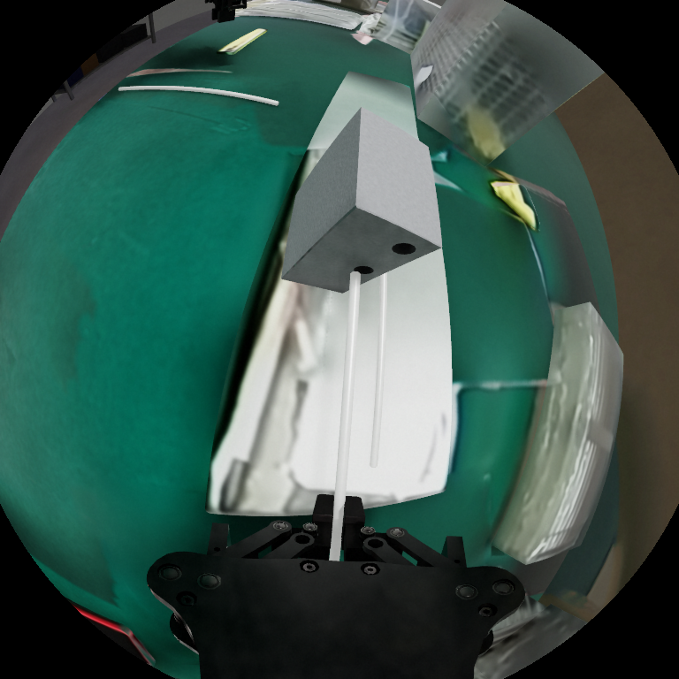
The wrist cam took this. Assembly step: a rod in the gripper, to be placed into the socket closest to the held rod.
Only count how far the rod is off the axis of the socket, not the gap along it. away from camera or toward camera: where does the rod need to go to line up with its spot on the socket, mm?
away from camera, 2.9 mm

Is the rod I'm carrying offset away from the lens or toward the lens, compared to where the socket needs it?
It's offset toward the lens.

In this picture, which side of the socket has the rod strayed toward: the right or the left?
It has strayed toward the left.

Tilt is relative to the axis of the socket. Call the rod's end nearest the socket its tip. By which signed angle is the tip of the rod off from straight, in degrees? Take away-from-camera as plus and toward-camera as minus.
+3.6°

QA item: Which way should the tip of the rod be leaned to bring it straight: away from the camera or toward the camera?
The tip should be leaned 3.6° toward the camera.
